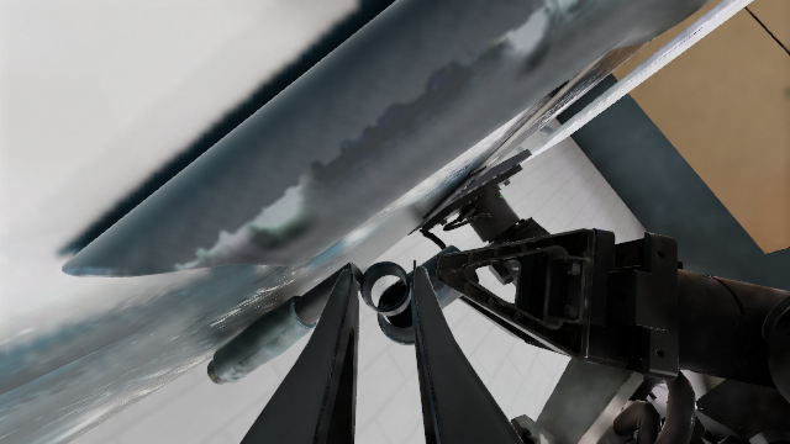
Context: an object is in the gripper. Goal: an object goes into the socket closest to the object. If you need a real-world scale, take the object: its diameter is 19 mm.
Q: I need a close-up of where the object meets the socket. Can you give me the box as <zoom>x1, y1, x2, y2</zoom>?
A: <zoom>300, 220, 450, 370</zoom>
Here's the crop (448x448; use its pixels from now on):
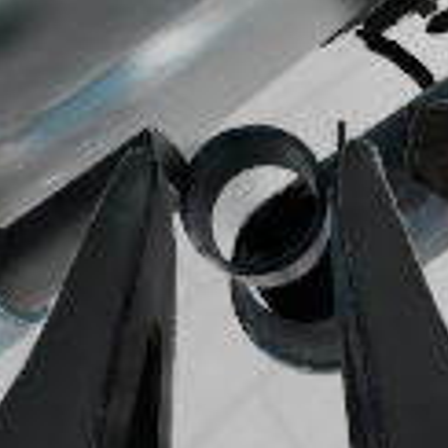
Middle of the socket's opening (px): (322, 277)
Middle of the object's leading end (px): (266, 221)
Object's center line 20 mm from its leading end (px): (255, 202)
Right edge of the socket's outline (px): (403, 277)
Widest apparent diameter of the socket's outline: 168 px
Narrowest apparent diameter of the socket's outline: 160 px
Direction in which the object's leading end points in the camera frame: [0.06, 0.33, 0.94]
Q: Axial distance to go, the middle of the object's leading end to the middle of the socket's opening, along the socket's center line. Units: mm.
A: Hard to tell from nearly end-on: about 0 to 11 mm. A look from the side would settle it.
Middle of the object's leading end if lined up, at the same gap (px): (323, 278)
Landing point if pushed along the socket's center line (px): (266, 220)
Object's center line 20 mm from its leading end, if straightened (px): (271, 223)
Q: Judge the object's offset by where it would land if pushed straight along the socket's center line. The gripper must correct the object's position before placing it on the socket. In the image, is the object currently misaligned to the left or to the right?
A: To the left
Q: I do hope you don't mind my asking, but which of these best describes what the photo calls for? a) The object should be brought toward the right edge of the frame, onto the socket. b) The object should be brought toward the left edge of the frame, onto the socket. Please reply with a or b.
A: a
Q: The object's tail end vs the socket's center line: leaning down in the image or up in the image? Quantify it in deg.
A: Up, 8°
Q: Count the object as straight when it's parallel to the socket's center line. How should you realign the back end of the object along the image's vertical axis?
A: Tilt it down
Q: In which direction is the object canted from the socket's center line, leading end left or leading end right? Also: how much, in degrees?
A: Right, 6°
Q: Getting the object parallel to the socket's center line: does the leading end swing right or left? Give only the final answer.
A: Left
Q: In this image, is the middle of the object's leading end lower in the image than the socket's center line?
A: No
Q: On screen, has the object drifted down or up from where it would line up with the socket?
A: Up
